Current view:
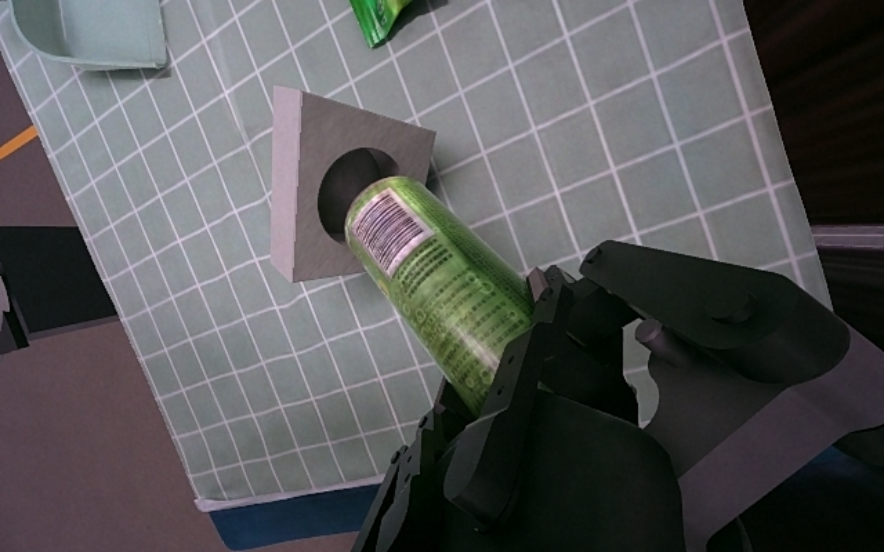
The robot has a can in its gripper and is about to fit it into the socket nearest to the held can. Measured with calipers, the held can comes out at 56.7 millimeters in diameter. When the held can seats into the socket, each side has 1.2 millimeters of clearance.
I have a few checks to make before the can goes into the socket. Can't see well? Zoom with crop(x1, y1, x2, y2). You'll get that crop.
crop(250, 20, 580, 350)
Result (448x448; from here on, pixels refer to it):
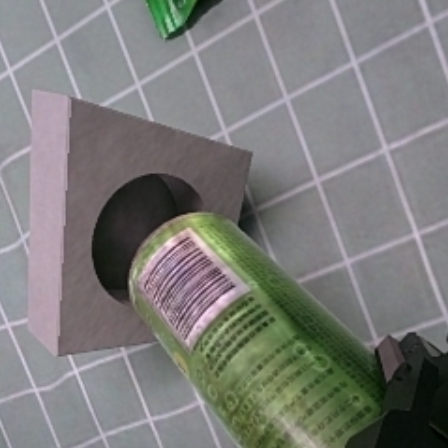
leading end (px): x=183, y=265
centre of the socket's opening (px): x=157, y=245
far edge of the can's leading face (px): x=218, y=281
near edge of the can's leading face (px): x=138, y=244
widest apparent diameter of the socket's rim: 138 px
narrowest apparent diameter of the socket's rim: 116 px
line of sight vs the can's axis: 47.8°
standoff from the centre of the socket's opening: 8.4 mm
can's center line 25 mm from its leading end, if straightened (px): x=220, y=284
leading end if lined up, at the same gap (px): x=169, y=251
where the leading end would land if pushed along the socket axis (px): x=172, y=259

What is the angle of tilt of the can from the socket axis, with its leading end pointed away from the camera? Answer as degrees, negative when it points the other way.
-4.5

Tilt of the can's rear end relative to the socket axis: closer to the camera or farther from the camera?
farther

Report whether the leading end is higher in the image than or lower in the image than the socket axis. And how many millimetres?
2.3 mm lower

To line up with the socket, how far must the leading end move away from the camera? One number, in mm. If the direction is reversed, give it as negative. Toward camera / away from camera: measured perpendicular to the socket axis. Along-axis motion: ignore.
-10.3

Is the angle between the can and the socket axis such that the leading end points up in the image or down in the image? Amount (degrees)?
15.6° up

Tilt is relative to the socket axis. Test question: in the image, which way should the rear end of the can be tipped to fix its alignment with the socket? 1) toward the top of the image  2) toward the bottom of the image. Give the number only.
1
